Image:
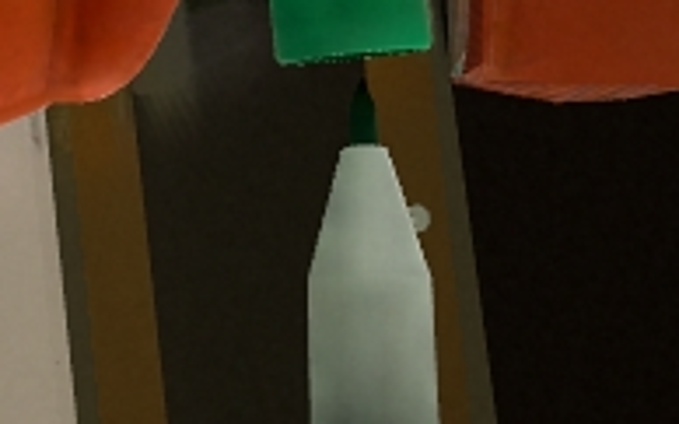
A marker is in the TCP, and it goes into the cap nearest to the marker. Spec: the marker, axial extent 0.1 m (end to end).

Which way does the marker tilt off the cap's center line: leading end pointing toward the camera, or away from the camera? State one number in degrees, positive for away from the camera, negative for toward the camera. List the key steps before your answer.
If it were straight, the marker would be seen about 88° from end-on
It's seen about 80° from end-on
Its back end leans 88 - 80 = 8° toward the camera, so its leading end points away from the camera
Answer: 8

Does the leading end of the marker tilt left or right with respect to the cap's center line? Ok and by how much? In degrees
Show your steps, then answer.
Leading end at (361, 76)
20 mm back along its center line: (372, 369)
If it were straight, that would be at (393, 368)
The difference has a component of 21.0 px left
At about 14.93 px/mm, that's 21.0 / 14.93 = 1.4 mm
Its back end leans asin(1.4 / 20) = 4° that way, so its leading end points right
Answer: 4° right

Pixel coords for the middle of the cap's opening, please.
(354, 56)

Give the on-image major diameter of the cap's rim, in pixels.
136

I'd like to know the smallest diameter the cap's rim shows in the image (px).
6

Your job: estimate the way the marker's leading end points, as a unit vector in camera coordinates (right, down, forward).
[0.01, -0.97, 0.24]

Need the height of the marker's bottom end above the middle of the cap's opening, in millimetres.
1.4

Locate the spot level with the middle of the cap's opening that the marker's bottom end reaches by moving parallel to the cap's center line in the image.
(359, 55)
